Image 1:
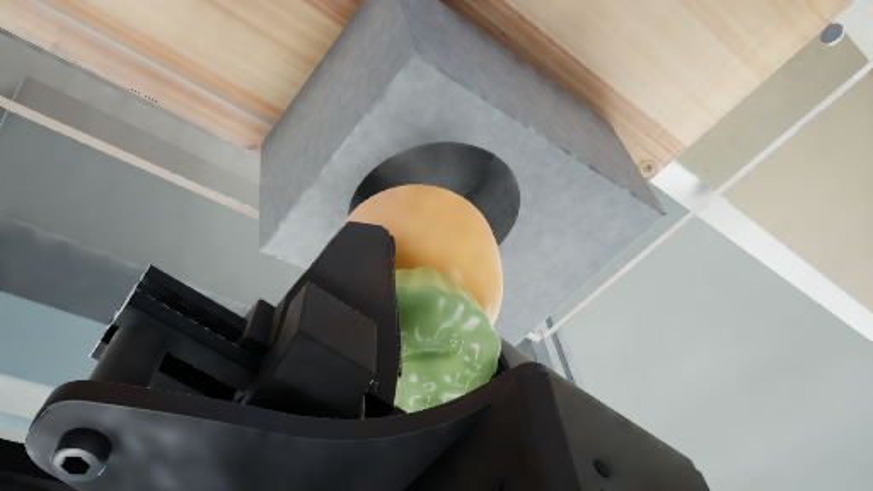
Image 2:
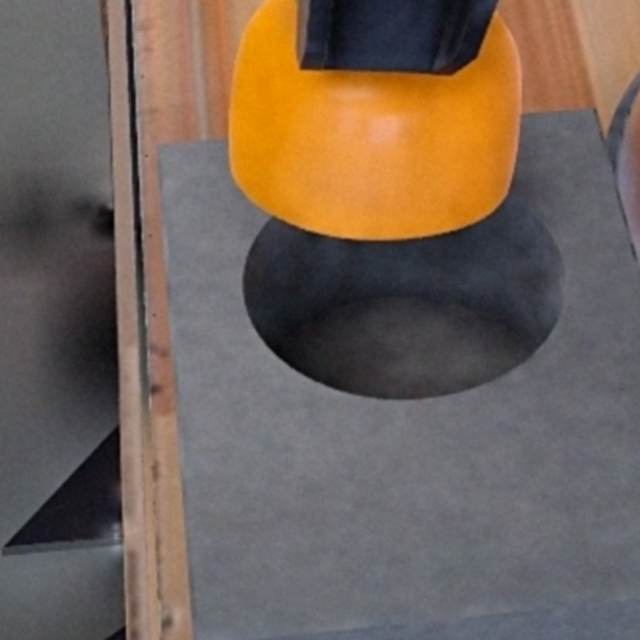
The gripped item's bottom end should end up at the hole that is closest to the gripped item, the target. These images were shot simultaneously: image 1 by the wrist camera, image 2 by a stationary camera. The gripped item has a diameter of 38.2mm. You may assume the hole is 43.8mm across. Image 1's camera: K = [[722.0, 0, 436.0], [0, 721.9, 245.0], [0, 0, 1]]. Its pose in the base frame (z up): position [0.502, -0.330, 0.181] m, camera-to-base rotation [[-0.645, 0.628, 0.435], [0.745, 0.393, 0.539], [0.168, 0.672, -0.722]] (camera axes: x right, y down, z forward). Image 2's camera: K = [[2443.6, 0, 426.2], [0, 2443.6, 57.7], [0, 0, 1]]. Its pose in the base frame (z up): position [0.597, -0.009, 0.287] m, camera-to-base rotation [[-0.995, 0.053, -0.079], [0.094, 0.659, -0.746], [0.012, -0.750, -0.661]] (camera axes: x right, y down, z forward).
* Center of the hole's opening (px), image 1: (435, 215)
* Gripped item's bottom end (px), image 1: (416, 256)
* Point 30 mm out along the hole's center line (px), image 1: (458, 302)
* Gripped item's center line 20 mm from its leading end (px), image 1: (416, 302)
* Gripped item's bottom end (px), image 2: (369, 174)
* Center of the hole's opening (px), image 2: (404, 278)
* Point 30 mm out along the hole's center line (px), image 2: (406, 115)
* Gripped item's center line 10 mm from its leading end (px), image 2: (375, 107)
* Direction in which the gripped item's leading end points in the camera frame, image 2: [-0.09, 0.90, 0.43]
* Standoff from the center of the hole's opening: 14.3 mm
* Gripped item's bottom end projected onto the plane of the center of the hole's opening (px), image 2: (370, 249)
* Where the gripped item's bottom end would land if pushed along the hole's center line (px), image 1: (407, 216)
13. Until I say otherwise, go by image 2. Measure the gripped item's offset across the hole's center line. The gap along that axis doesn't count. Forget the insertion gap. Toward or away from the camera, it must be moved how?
Toward the camera
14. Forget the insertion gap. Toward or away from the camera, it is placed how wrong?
Too far away from the camera
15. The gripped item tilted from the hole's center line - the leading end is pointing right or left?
Left
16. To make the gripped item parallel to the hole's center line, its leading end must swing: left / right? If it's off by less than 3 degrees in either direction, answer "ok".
Right
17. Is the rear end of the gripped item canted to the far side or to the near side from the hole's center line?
Far side
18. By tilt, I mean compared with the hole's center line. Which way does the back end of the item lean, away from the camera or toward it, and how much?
Away from the camera, 16 degrees.
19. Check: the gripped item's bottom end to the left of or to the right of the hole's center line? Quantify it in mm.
Left, 4.7 mm
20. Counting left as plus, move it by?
-4.7 mm
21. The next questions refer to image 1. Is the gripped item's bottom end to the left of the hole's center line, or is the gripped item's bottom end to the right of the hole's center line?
Left
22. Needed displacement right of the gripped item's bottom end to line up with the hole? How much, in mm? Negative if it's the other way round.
7.0
